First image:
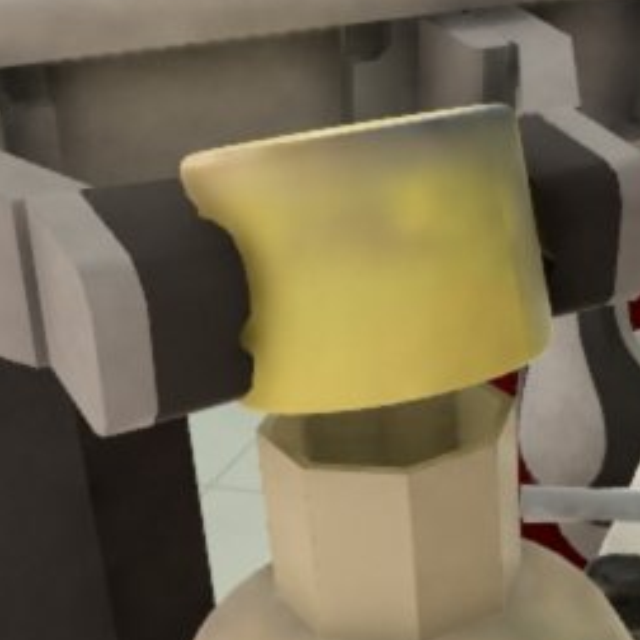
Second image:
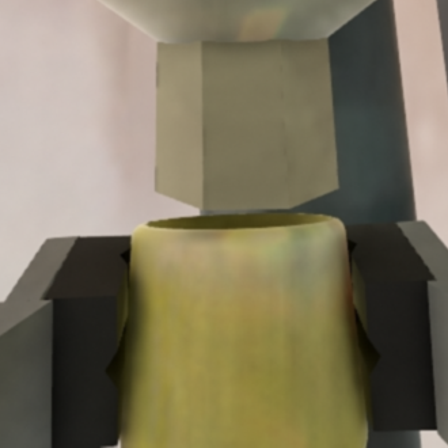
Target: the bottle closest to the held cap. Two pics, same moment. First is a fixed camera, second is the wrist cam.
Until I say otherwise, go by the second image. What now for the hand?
Tilt the held cap's back end 15.2° to the far side, pivoting on its leading end. Shift the held cap 1.6 mm right and 5.4 mm to the near side. Then slide it straight on.
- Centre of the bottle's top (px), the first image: [388, 414]
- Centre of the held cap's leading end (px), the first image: [395, 371]
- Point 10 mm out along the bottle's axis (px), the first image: [382, 329]
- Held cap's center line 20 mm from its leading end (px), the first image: [358, 178]
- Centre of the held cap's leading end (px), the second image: [238, 220]
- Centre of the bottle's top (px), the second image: [246, 179]
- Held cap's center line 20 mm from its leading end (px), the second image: [243, 386]
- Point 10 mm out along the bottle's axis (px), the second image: [249, 252]
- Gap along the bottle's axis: 7.5 mm
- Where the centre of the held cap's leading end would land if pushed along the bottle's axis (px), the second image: [236, 169]
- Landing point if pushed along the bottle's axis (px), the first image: [400, 436]

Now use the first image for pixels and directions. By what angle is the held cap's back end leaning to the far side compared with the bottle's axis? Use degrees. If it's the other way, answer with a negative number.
13.7
